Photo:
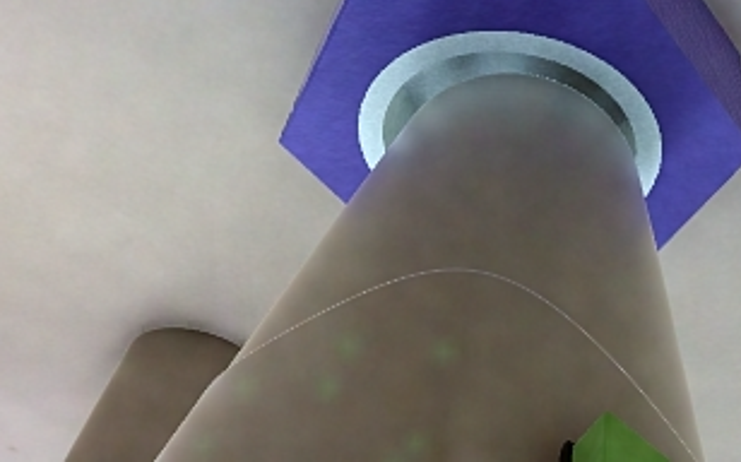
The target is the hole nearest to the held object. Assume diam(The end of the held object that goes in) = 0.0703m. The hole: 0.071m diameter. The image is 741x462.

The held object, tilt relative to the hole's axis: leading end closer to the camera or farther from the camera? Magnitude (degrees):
farther, 22°

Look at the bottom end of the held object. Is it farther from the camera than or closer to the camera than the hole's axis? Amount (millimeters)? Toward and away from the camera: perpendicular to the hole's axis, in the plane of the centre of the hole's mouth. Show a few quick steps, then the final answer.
Leading end at (514, 187), hole at (507, 148)
Gap along the axis ≈ 13.4 mm
Pushed straight in, it lands at (518, 150)
Its miss has a component of 0.4 px farther from the camera
Scale that way ≈ 2.48 px/mm
Offset = 0.4 / 2.48 = 0.2 mm
Answer: farther, 0.2 mm

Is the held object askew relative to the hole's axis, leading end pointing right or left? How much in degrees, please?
right, 3°

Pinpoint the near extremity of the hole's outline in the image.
(519, 53)

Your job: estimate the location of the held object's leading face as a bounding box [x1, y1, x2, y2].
[393, 70, 639, 296]

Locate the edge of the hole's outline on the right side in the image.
(634, 165)

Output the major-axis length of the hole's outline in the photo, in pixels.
255 px

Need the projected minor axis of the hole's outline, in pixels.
176 px

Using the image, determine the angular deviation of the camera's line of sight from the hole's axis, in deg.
47°

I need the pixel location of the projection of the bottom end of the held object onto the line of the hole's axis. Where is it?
(502, 185)
